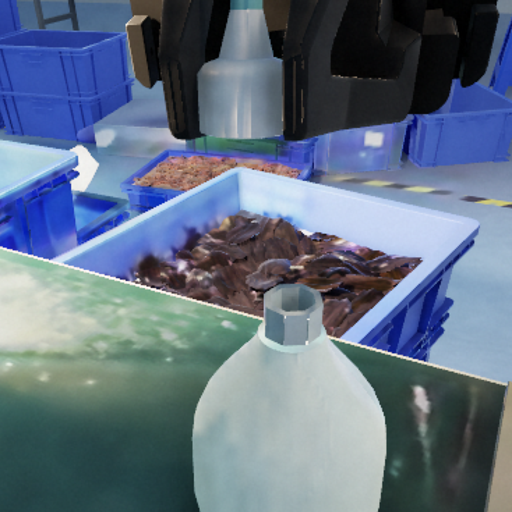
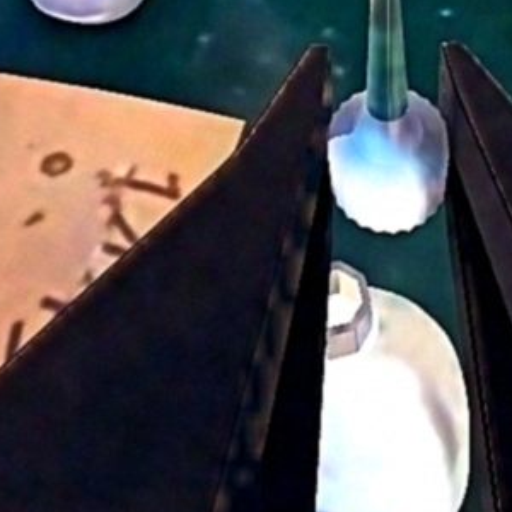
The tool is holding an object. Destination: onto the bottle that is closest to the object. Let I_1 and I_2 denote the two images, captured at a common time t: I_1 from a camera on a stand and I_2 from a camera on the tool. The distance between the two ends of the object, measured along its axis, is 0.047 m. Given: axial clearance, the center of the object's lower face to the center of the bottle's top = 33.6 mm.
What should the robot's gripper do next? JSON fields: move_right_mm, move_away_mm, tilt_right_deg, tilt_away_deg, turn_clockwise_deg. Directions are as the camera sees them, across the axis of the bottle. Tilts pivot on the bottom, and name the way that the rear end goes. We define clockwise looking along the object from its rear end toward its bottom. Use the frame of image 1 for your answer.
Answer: {"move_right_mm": 9.3, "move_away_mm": -1.9, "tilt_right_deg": -1, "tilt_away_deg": -8, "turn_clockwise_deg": 0}
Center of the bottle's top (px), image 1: (293,299)
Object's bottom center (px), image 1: (245,131)
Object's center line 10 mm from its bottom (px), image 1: (246,68)
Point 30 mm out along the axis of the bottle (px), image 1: (298,154)
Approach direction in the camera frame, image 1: [0.05, 0.80, 0.60]
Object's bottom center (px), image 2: (388,175)
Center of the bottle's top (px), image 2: (332,297)
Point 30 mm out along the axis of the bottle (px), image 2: (321,187)
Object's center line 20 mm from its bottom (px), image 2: (386,95)
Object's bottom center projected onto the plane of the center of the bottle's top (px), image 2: (391,300)
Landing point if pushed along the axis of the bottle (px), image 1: (248,293)
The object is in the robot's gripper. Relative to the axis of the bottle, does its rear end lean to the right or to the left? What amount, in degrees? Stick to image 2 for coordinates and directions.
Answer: 0°
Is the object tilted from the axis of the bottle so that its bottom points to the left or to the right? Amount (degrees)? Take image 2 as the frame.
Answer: 0°
